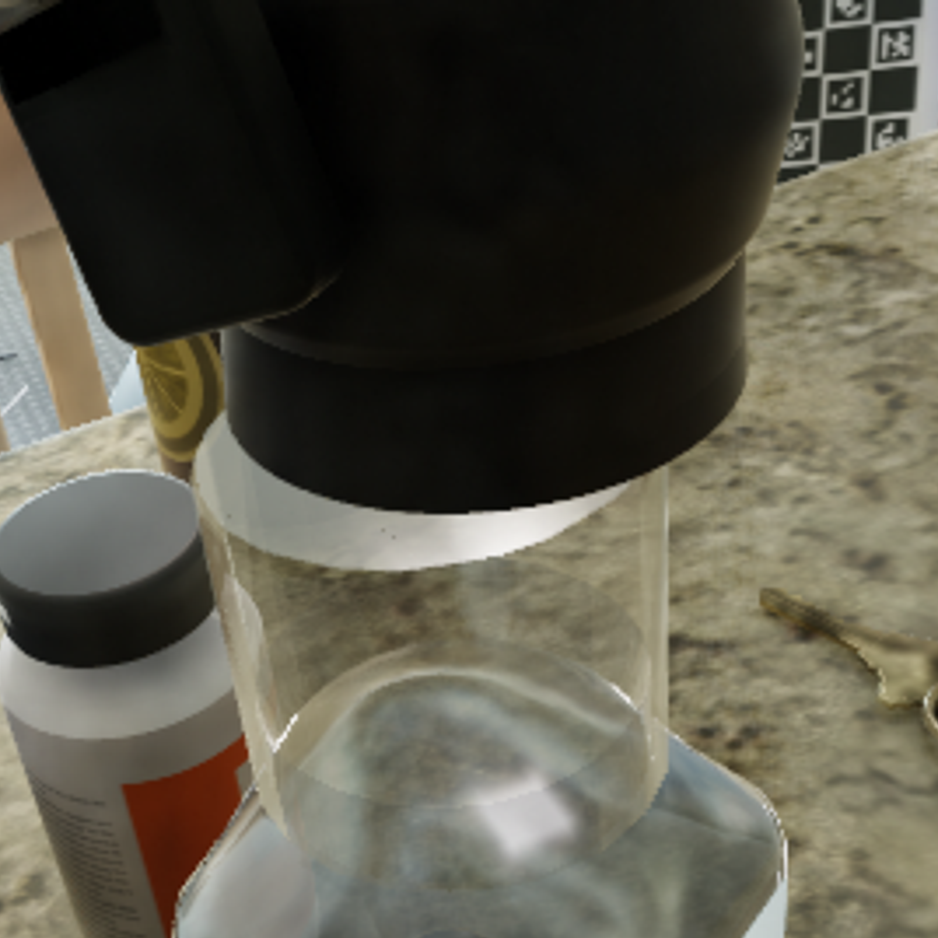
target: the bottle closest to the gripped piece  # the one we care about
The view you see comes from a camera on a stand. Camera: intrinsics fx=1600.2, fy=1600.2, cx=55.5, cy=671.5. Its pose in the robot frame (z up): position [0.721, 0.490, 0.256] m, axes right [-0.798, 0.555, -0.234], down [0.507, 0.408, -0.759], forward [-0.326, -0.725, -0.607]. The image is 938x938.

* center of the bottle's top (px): (418, 432)
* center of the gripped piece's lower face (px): (475, 374)
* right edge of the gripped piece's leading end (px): (744, 345)
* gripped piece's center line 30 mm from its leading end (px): (460, 57)
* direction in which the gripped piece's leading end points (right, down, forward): [0.20, 0.77, 0.61]
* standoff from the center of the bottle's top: 2.3 mm
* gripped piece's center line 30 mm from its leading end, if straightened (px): (448, 61)
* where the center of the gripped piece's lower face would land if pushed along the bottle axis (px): (477, 395)
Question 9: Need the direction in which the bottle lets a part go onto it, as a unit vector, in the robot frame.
[0.00, 0.00, -1.00]
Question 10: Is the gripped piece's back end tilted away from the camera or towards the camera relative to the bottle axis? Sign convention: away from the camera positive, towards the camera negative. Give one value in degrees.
1
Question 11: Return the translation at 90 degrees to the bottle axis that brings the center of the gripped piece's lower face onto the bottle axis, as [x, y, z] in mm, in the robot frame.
[7.8, 0.0, 0.0]
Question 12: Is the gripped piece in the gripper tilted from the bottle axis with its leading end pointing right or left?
left
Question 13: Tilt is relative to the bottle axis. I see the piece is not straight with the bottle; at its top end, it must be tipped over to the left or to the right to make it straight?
It must be tipped to the left.
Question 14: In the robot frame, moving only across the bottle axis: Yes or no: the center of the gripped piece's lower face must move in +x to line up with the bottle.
yes
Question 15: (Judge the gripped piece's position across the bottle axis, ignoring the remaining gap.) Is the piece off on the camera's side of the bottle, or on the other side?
the other side
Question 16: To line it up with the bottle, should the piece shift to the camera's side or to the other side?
the camera's side
